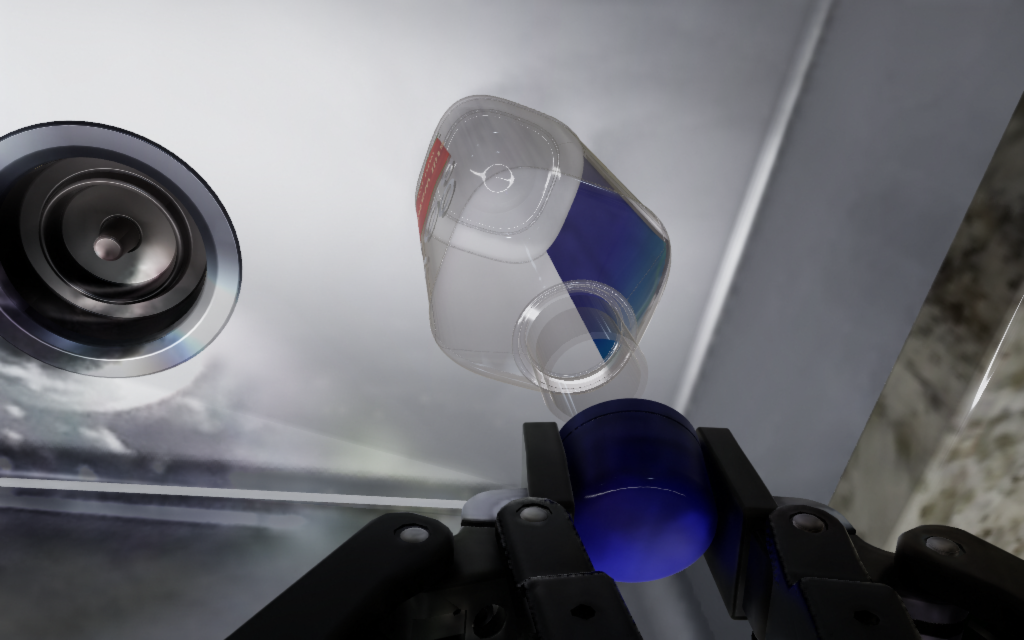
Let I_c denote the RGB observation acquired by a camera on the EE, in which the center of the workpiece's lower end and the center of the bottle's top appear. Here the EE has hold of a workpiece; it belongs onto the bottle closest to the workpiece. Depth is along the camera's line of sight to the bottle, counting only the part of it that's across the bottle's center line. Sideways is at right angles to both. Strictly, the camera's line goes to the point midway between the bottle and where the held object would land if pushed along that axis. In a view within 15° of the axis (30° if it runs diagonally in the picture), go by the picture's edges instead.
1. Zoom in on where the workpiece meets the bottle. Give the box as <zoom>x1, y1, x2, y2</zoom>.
<zoom>360, 220, 720, 580</zoom>
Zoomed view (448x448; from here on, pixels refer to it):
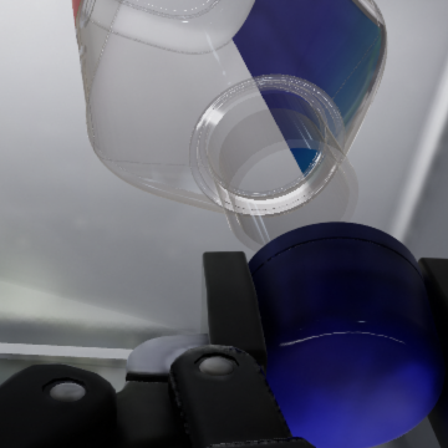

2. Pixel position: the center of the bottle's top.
(292, 200)

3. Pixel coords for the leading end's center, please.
(329, 292)

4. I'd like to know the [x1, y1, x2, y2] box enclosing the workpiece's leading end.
[237, 220, 422, 357]

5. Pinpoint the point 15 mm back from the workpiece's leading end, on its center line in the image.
(340, 359)

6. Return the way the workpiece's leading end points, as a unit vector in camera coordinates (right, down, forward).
[0.00, -0.55, 0.83]

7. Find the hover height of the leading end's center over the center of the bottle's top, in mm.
20.5

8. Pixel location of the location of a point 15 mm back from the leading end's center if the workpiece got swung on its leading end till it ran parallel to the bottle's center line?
(355, 349)

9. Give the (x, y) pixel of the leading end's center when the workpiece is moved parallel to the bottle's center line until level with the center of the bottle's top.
(299, 228)

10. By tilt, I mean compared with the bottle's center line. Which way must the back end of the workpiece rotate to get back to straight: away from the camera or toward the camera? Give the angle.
Toward the camera, 3°

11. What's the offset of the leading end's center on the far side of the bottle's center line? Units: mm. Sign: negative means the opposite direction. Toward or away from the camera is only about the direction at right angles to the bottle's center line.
6.4

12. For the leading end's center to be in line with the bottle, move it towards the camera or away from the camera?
Towards

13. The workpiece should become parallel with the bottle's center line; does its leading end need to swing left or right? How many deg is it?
11 degrees left
